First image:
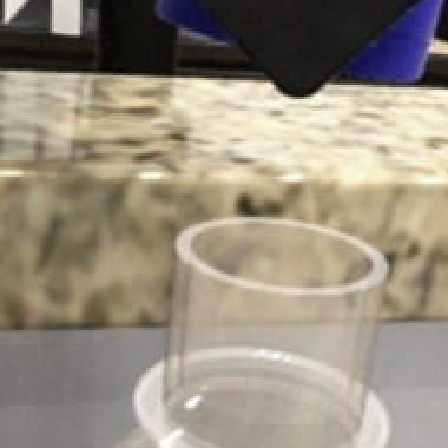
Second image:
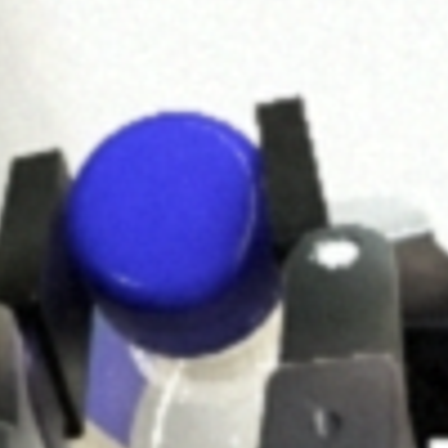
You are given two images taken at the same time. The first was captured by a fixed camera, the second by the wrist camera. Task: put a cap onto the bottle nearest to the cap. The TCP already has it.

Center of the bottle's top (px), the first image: (281, 252)
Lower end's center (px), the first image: (287, 44)
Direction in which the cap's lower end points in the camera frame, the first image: [-0.23, 0.92, 0.31]
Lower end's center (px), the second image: (191, 255)
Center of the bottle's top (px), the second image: (204, 280)
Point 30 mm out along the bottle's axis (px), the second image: (185, 229)
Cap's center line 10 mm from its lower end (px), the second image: (179, 228)
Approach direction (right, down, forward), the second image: [0.03, 0.47, 0.88]
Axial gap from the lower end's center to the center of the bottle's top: 24 mm
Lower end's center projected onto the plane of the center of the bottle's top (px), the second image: (206, 294)
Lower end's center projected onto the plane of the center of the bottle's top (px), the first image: (262, 249)

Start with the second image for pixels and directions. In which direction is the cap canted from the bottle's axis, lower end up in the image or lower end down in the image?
Down

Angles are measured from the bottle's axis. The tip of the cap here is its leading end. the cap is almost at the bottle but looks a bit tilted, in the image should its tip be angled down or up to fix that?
its tip should be angled up.

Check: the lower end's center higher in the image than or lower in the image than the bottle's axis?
Lower

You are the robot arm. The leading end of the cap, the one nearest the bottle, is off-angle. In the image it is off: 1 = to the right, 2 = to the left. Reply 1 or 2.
1

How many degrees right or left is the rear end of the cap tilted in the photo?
4° left.

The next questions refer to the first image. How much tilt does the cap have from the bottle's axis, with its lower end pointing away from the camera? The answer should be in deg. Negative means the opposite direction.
-2

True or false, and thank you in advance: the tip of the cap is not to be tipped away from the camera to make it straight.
False
